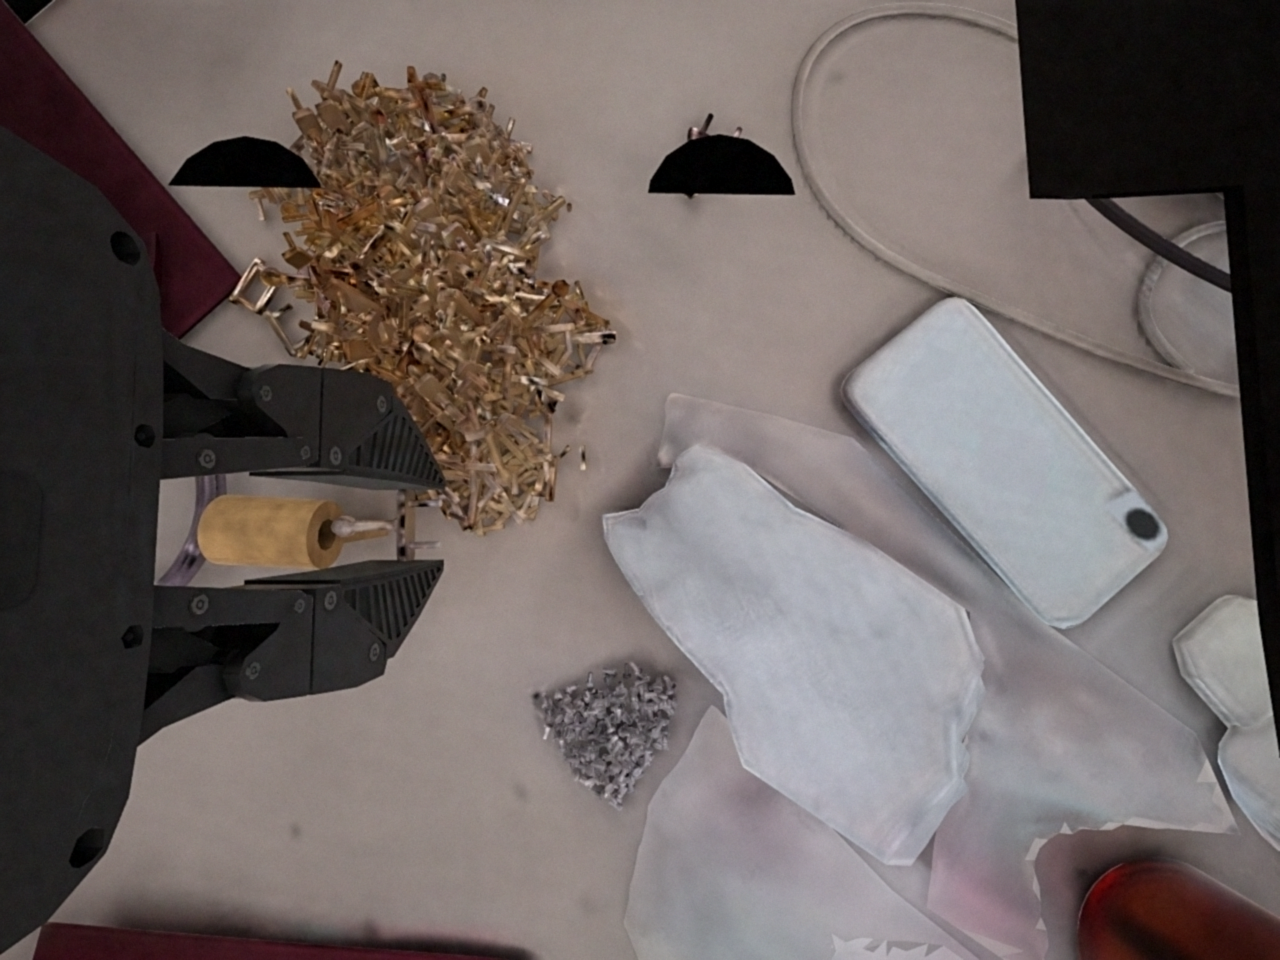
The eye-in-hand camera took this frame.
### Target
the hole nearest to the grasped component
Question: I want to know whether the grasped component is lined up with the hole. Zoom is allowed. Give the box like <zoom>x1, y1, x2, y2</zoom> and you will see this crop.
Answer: <zoom>280, 430, 420, 570</zoom>
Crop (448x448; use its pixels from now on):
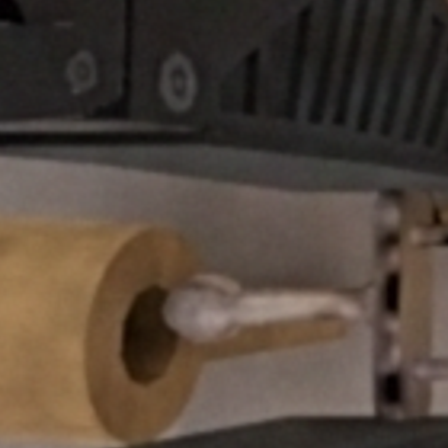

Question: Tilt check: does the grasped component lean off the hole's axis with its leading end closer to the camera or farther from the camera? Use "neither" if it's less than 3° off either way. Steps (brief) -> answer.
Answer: Leading end at (174, 309)
30 mm back along its center line: (429, 302)
If it were straight, that would be at (436, 324)
The difference has a component of 7.9 px closer to the camera
At about 3.58 px/mm, that's 7.9 / 3.58 = 2.2 mm
Its rear end leans asin(2.2 / 30) = 4° that way, so its leading end points farther from the camera
=> farther

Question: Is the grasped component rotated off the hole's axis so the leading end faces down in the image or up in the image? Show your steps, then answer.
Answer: Leading end at (174, 309)
30 mm back along its center line: (429, 302)
If it were straight, that would be at (436, 324)
The difference has a component of 21.4 px up in the image
At about 8.86 px/mm, that's 21.4 / 8.86 = 2.4 mm
Its rear end leans asin(2.4 / 30) = 5° that way, so its leading end points down in the image
=> down

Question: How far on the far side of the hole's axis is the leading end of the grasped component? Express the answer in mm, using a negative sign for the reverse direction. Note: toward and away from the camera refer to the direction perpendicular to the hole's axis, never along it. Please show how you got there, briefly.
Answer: Leading end at (174, 309), hole at (150, 335)
Gap along the axis ≈ 2.3 mm
Pushed straight in, it lands at (154, 308)
Its miss has a component of 0.6 px farther from the camera
Scale that way ≈ 4.95 px/mm
Offset = 0.6 / 4.95 = 0.1 mm
=> 0.1

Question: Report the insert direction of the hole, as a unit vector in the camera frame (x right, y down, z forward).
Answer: [-1.00, -0.06, 0.00]

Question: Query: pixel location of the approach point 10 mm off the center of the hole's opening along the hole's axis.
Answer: (238, 340)

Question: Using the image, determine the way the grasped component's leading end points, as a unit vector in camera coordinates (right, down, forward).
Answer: [-1.00, 0.03, 0.07]
